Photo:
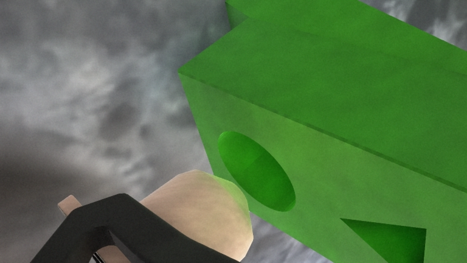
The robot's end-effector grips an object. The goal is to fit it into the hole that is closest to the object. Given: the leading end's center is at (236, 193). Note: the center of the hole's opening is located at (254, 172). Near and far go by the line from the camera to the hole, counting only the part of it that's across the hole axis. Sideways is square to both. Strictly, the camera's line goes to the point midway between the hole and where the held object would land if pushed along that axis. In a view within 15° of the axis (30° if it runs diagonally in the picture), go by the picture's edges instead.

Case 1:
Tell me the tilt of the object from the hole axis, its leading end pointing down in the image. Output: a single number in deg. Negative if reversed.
4
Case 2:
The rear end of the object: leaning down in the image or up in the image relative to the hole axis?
Up
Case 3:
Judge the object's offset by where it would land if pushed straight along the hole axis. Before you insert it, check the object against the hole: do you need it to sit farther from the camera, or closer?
Farther
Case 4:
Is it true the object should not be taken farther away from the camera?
No
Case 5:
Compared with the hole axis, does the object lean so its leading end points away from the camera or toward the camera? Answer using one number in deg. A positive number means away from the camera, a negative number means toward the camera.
-3
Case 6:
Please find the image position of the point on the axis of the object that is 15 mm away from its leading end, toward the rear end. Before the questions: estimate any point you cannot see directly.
(199, 225)
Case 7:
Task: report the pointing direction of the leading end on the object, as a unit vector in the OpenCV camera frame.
[0.73, -0.56, 0.40]
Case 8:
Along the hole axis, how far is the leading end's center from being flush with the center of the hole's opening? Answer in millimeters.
10.9 mm
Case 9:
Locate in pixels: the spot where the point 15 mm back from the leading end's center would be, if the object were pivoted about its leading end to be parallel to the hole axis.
(201, 227)
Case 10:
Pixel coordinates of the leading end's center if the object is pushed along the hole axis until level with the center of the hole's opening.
(260, 170)
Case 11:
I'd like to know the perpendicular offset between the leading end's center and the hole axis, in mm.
3.9 mm
